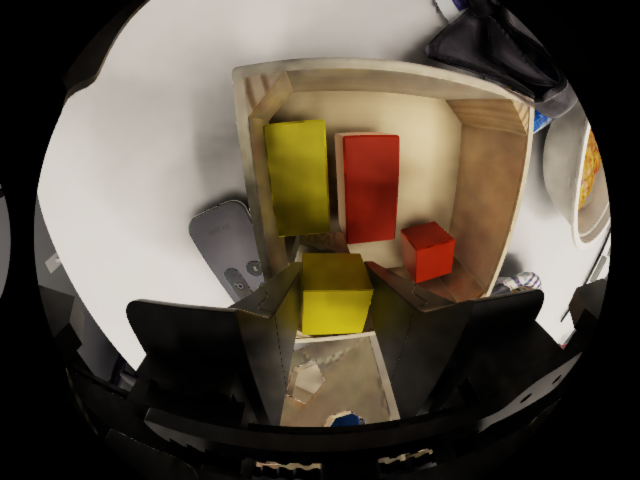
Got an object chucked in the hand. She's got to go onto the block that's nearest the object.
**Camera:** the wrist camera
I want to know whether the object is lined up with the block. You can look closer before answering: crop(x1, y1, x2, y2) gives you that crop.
crop(270, 190, 410, 330)
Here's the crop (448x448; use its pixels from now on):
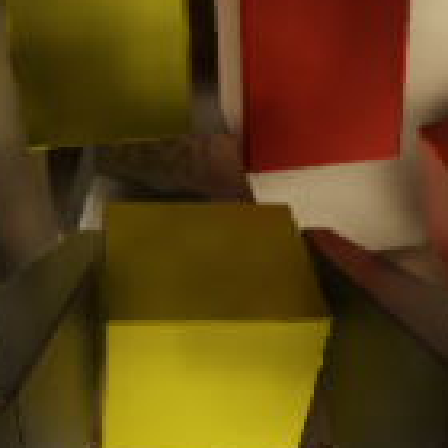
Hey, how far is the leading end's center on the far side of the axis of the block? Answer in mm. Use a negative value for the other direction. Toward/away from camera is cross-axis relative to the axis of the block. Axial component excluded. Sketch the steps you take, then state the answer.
Leading end at (189, 275), block at (156, 258)
Gap along the axis ≈ 11.0 mm
Pushed straight on, it lands at (183, 236)
Its miss has a component of 17.5 px towards the camera
Scale that way ≈ 4.58 px/mm
Offset = 17.5 / 4.58 = 3.8 mm
Answer: -3.8
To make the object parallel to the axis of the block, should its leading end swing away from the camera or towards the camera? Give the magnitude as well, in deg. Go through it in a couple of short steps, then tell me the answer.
Leading end at (189, 275)
20 mm back along its center line: (205, 362)
If it were straight, that would be at (204, 359)
The difference has a component of 2.9 px away from the camera
At about 4.94 px/mm, that's 2.9 / 4.94 = 0.6 mm
Its rear end leans asin(0.6 / 20) = 2° that way, so its leading end points towards the camera
Answer: away, 2°
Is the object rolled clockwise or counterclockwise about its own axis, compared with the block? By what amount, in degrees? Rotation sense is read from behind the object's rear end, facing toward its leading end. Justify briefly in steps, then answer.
Across its leading end, its midline runs from (100, 275) to (275, 274)
Matched to the block, that would run from (103, 259) to (270, 288)
So it's rolled about 13° counterclockwise
Answer: counterclockwise, 13°
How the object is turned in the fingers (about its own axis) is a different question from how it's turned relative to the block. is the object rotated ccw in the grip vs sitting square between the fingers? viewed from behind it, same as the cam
no
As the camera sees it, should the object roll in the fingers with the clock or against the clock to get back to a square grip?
against the clock
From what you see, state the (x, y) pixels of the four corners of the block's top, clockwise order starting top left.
(94, 171), (261, 207), (208, 331), (57, 304)
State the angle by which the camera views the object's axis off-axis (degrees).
40°
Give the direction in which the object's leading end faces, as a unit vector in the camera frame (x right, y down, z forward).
[-0.08, -0.50, 0.86]
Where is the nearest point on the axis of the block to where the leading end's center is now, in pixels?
(160, 297)
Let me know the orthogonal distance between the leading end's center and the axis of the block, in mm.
6.5 mm
